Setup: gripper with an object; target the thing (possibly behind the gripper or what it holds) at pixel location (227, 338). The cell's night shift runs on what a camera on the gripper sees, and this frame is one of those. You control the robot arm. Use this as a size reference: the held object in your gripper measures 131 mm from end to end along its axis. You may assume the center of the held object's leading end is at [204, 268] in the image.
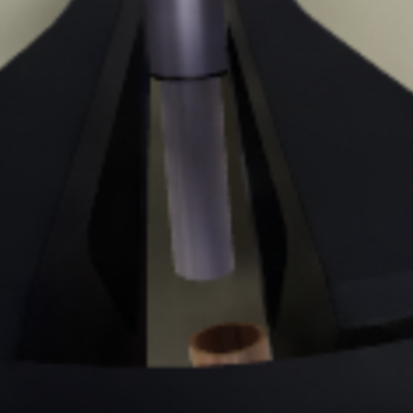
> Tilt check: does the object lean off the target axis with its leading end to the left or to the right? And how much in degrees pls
4 deg left
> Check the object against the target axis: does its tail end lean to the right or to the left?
Right
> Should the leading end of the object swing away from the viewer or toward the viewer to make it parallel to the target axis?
Toward
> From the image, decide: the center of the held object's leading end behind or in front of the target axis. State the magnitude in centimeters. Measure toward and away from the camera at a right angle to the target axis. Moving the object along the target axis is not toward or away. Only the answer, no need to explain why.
0.32 cm behind
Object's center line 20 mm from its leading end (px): [195, 168]
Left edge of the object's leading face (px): [174, 270]
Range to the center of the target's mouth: 13.1 cm
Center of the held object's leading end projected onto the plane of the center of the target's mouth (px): [215, 331]
